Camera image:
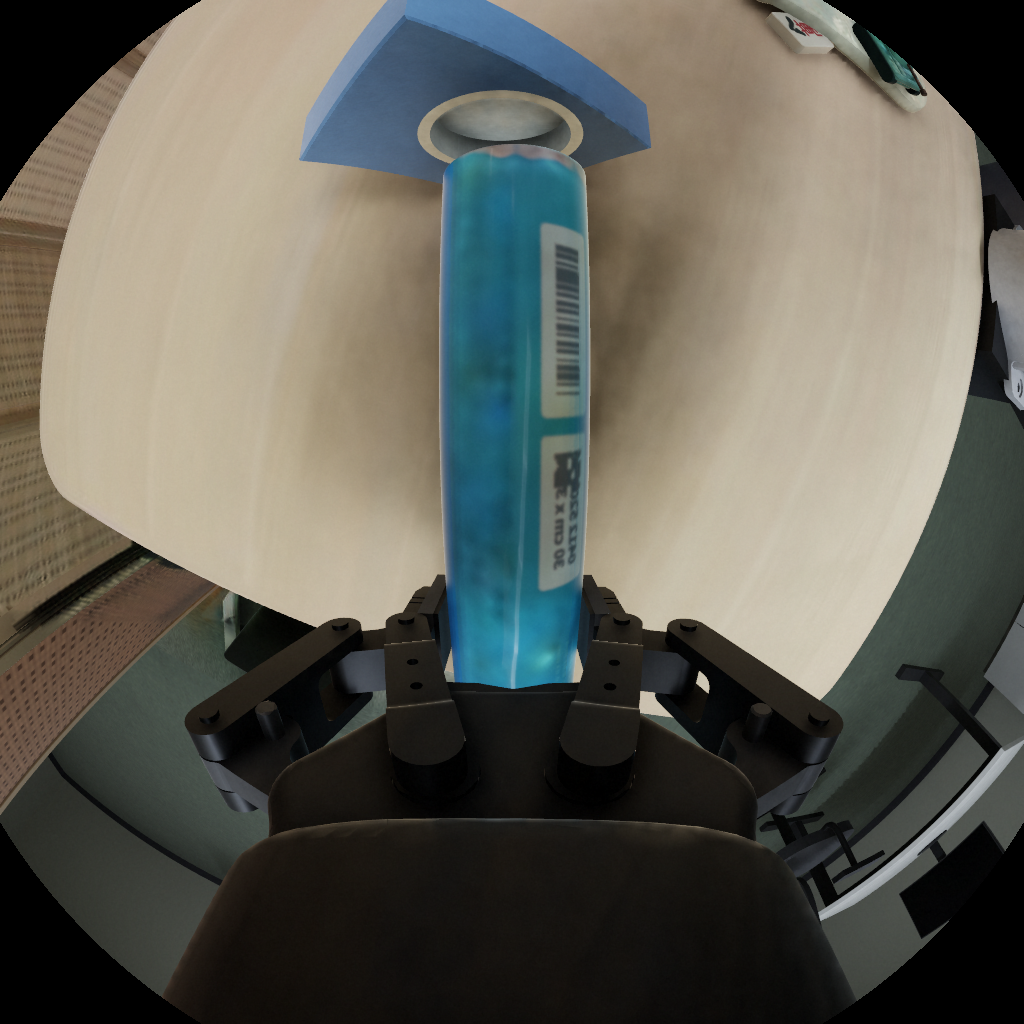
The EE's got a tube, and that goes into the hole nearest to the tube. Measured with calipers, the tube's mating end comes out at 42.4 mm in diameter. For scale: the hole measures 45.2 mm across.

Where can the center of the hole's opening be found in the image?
[500, 136]
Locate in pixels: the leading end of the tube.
[514, 175]
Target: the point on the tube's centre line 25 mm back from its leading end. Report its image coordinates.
[514, 247]
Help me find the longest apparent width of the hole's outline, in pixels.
141
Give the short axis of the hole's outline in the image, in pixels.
68
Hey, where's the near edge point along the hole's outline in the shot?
[499, 98]
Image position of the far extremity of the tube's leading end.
[513, 201]
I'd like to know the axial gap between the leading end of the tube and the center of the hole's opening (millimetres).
19.4
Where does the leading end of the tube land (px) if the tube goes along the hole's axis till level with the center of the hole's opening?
[514, 127]
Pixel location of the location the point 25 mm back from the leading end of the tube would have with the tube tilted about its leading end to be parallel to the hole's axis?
[514, 246]
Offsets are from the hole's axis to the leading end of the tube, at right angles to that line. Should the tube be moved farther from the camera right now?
Yes
